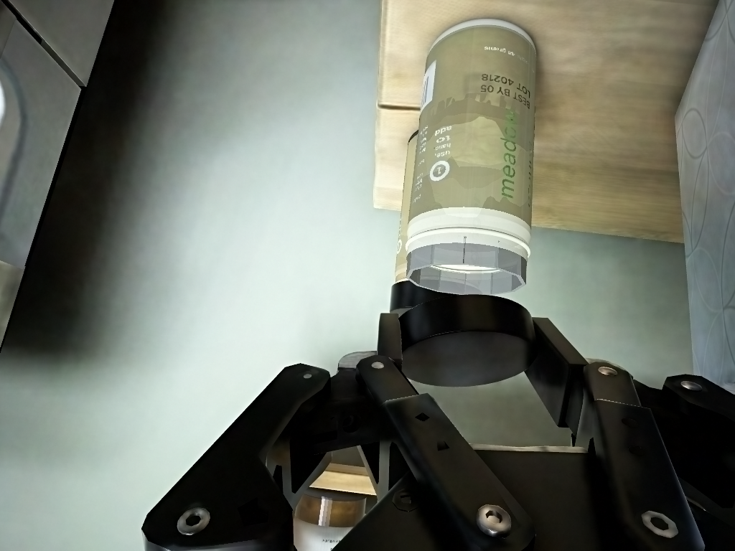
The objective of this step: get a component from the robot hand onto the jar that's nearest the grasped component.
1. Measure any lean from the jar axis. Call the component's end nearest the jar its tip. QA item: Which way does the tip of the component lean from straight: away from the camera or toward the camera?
The tip leans 18.0° away from the camera.
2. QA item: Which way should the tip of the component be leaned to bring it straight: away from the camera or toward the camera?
The tip should be leaned 18.0° toward the camera.
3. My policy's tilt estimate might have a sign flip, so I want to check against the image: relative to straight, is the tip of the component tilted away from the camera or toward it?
The tip is tilted away from the camera.
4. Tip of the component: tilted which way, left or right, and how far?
9.6° to the left
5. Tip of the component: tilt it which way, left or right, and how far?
9.6° to the right
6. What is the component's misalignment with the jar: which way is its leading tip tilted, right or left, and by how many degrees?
Left, 9.6 degrees
